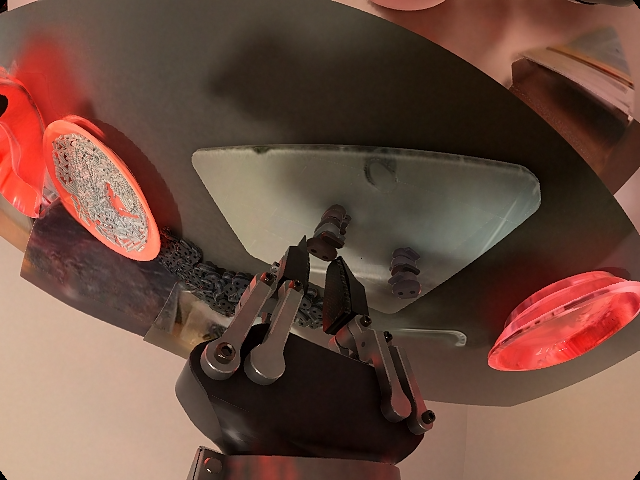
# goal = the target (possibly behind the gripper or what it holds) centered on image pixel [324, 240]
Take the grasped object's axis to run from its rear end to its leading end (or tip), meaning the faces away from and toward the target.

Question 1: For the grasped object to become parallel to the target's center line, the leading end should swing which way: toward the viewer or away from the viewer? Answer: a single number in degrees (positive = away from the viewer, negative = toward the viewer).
12
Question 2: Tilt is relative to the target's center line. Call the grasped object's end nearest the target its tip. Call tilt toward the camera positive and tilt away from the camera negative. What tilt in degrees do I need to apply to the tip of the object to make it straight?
-12°
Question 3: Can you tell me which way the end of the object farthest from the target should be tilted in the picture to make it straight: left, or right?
Right
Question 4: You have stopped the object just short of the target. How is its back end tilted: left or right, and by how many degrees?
Left, 5°
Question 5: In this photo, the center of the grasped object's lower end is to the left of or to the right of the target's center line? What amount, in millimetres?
0 mm
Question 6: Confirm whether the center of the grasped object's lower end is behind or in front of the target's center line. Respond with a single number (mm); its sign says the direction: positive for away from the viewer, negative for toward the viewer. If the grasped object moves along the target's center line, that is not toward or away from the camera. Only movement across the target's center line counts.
2
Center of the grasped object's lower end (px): (322, 245)
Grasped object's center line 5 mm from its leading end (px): (320, 251)
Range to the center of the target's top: 17.8 cm
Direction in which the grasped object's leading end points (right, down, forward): [0.31, -0.81, 0.49]
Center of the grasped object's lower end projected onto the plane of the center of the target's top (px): (323, 242)
